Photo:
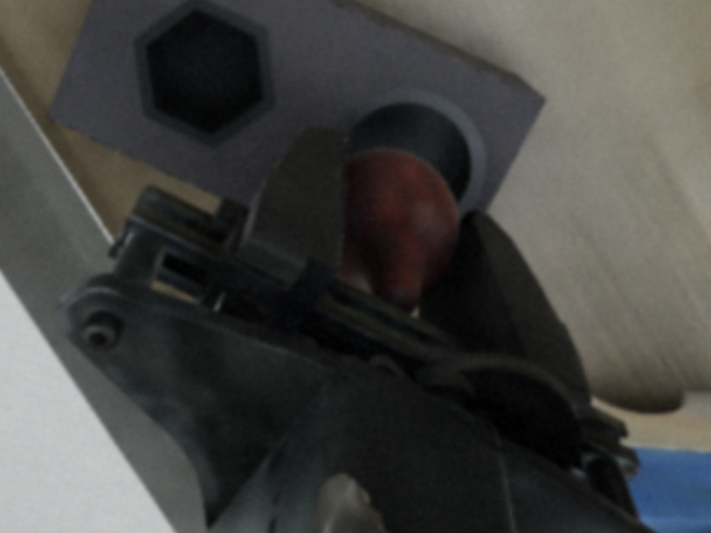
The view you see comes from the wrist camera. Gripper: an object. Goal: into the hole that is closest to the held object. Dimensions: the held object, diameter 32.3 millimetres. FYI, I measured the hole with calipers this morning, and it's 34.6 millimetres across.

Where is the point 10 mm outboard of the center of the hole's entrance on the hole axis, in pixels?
(407, 177)
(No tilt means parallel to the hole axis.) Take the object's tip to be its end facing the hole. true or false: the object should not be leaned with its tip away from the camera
false
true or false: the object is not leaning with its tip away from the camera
true
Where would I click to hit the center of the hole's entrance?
(405, 166)
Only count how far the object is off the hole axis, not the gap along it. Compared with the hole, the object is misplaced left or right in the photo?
Left
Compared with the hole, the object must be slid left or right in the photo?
Right
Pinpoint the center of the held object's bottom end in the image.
(381, 202)
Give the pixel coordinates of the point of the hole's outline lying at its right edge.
(471, 161)
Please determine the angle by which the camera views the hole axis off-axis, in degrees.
17
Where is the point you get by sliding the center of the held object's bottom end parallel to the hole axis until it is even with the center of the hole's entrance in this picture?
(381, 172)
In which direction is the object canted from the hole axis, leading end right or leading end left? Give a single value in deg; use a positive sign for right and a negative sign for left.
-3
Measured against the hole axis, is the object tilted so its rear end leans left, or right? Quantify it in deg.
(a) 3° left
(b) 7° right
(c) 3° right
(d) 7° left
c
